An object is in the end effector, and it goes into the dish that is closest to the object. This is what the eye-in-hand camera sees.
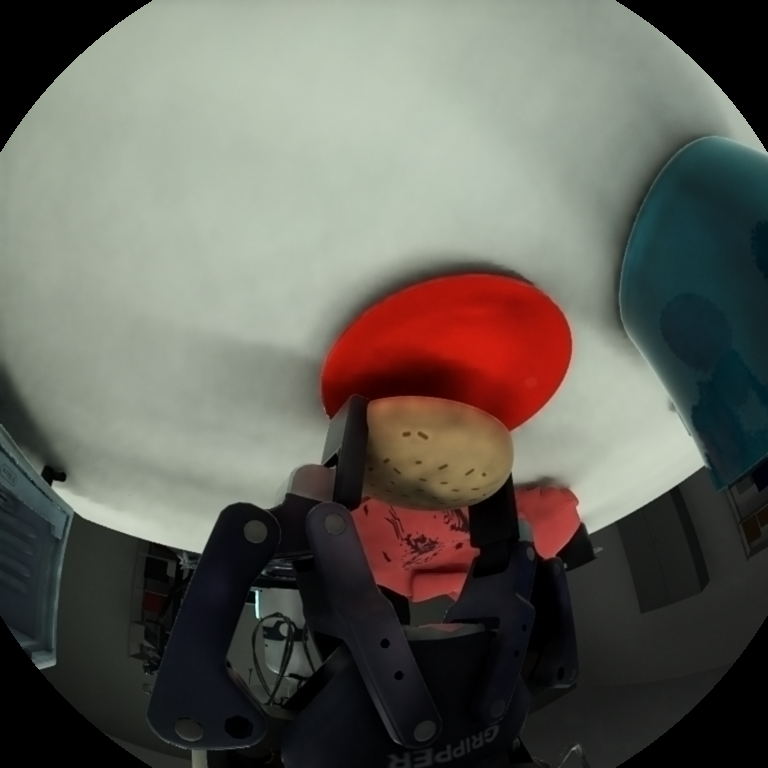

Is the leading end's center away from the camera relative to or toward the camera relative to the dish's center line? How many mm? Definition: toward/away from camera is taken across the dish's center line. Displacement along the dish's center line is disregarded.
9.6 mm away

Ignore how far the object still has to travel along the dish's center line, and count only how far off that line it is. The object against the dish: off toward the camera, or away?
away

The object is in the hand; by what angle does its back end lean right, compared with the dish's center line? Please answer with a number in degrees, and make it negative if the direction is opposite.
-14.3

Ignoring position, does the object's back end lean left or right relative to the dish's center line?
left

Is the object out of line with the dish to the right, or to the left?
left

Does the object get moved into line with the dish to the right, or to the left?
right

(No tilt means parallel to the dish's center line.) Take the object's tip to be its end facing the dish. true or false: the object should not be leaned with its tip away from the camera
false

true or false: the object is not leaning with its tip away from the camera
true
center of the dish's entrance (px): [454, 394]
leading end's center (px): [424, 442]
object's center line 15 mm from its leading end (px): [420, 478]
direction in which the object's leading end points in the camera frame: [0.15, -0.80, 0.58]
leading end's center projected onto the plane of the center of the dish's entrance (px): [419, 417]
